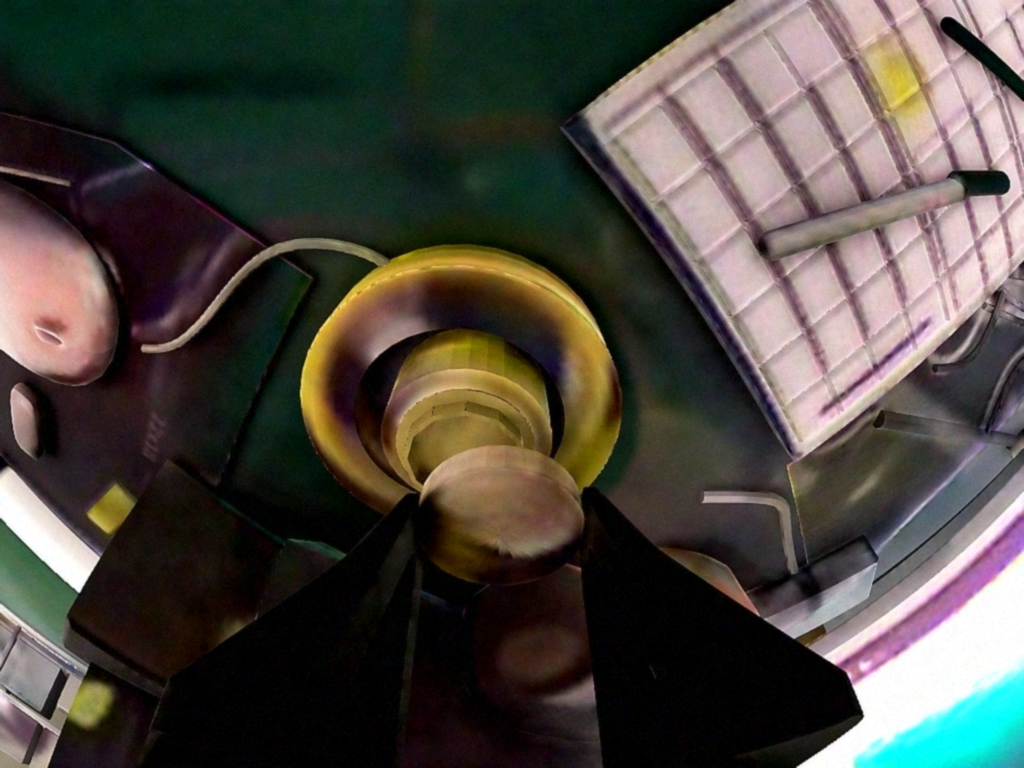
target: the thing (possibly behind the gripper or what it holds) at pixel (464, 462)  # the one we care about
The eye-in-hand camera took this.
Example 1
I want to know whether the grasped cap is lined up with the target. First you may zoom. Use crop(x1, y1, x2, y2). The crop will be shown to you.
crop(350, 320, 690, 660)
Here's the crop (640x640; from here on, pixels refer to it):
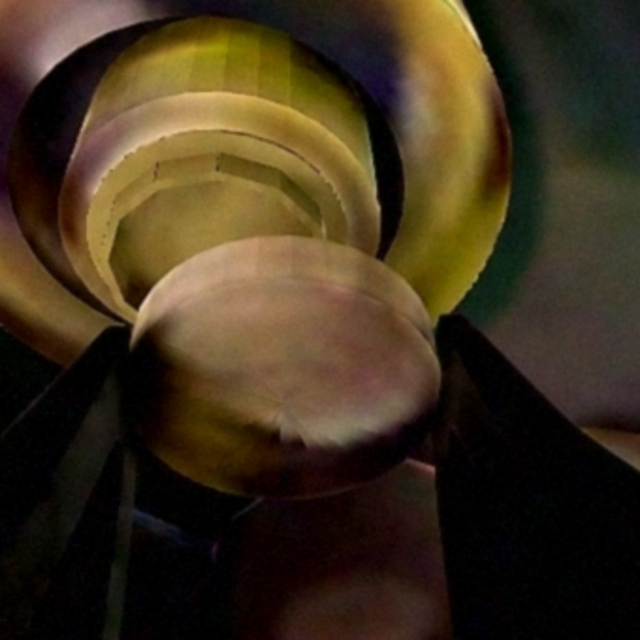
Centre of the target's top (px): (215, 268)
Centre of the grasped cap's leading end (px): (282, 357)
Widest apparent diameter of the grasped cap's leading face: 302 px
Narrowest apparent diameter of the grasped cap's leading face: 219 px
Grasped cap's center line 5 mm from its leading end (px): (282, 384)
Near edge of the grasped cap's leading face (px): (292, 235)
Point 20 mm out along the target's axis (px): (206, 367)
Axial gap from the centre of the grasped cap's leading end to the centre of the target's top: 17.5 mm
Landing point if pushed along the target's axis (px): (283, 271)
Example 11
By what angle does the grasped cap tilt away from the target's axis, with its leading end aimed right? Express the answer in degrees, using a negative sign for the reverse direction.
0
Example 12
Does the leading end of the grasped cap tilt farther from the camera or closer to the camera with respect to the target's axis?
Farther
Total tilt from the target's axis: 3 degrees
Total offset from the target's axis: 10.0 mm
